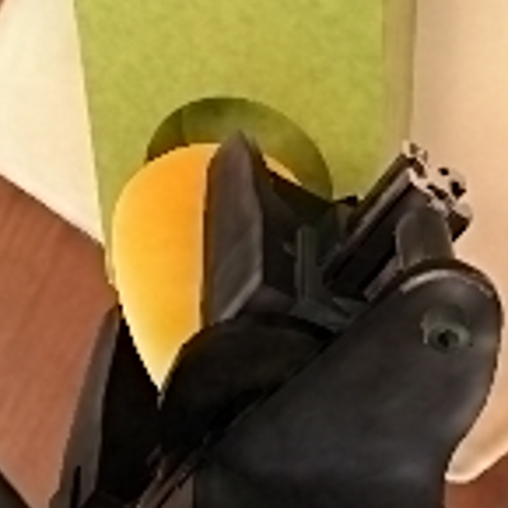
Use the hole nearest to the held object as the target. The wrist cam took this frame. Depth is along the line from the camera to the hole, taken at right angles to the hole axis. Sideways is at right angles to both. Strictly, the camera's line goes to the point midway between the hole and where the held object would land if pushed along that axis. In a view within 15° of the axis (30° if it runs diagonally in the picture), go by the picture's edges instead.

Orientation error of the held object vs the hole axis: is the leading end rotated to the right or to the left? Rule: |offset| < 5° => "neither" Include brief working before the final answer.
Leading end at (213, 229)
10 mm back along its center line: (212, 262)
If it were straight, that would be at (194, 260)
The difference has a component of 16.5 px to the right
At about 5.98 px/mm, that's 16.5 / 5.98 = 2.8 mm
Its tail end leans asin(2.8 / 10) = 16° that way, so its leading end points to the left
Answer: Left

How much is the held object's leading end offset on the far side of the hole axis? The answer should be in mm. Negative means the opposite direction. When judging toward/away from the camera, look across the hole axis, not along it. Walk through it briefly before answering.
Leading end at (213, 229), hole at (236, 185)
Gap along the axis ≈ 15.2 mm
Pushed straight in, it lands at (239, 184)
Its miss has a component of 2.3 px nearer to the camera
Scale that way ≈ 4.52 px/mm
Offset = 2.3 / 4.52 = 0.5 mm
Answer: -0.5

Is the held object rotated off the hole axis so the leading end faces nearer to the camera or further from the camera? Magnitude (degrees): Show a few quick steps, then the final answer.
Leading end at (213, 229)
10 mm back along its center line: (212, 262)
If it were straight, that would be at (194, 260)
The difference has a component of 6.2 px nearer to the camera
At about 4.63 px/mm, that's 6.2 / 4.63 = 1.3 mm
Its tail end leans asin(1.3 / 10) = 7° that way, so its leading end points further from the camera
Answer: 7° further

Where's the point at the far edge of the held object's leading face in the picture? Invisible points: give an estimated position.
(174, 302)

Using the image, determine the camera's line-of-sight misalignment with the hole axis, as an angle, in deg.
36

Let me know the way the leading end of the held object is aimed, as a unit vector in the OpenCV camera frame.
[0.08, -0.62, 0.78]

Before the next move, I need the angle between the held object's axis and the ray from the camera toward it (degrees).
34

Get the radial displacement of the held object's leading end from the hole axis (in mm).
0.6
